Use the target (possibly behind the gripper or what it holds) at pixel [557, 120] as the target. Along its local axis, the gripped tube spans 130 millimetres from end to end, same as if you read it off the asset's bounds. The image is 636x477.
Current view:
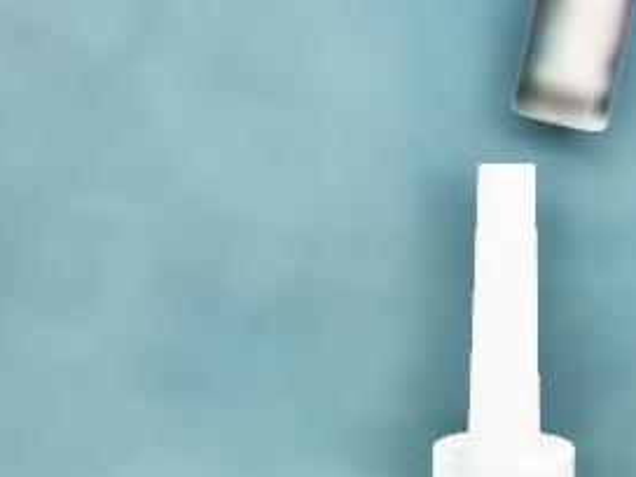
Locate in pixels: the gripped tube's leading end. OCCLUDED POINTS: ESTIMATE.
(506, 164)
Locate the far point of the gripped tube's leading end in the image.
(508, 164)
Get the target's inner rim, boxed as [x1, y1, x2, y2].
[517, 110, 597, 130]
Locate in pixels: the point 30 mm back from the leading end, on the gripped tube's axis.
(503, 436)
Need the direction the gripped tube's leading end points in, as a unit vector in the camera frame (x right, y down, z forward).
[0.01, -0.98, -0.21]
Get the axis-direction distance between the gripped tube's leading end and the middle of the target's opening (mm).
5.0 mm
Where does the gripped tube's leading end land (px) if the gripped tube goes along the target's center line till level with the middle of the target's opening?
(517, 117)
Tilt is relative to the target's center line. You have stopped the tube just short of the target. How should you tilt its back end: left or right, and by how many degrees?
Left, 12°
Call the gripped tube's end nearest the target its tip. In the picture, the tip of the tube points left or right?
left
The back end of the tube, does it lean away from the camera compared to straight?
No
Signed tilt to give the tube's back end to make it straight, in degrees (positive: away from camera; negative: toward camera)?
+8°
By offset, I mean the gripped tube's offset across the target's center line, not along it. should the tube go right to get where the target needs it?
yes
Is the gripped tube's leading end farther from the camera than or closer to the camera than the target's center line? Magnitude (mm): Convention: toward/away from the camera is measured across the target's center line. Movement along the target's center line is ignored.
Can't tell exactly from this view: somewhere between 17.0 mm closer and 3.0 mm closer. I'd look again from closer, or from another side.
